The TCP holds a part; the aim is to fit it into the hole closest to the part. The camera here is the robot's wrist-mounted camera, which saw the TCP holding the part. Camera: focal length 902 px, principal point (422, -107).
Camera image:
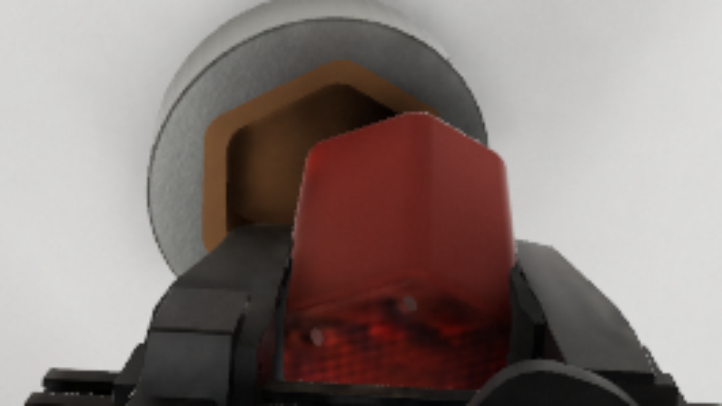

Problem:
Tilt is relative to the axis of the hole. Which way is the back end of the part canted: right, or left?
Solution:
It's canted left.
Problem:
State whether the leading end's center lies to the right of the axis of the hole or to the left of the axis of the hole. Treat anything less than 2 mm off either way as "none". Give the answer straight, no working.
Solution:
right
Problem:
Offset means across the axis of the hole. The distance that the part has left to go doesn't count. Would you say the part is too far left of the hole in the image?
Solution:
No
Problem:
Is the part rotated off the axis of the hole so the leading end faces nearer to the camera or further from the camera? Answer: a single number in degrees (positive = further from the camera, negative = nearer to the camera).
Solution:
-10.6
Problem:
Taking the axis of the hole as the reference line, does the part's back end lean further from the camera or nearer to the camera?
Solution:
further
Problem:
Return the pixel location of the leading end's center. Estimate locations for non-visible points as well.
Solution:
(404, 190)
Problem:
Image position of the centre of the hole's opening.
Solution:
(325, 182)
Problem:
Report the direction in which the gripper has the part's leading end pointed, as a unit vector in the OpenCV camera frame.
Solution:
[0.01, -0.43, 0.90]
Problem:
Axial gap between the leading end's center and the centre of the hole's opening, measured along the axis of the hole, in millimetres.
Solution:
9.8 mm
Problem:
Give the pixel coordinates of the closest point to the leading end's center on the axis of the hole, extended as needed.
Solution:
(331, 206)
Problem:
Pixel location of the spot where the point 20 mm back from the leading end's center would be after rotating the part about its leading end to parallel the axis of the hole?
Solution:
(426, 245)
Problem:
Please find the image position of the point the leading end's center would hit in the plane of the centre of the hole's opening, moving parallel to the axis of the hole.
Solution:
(395, 167)
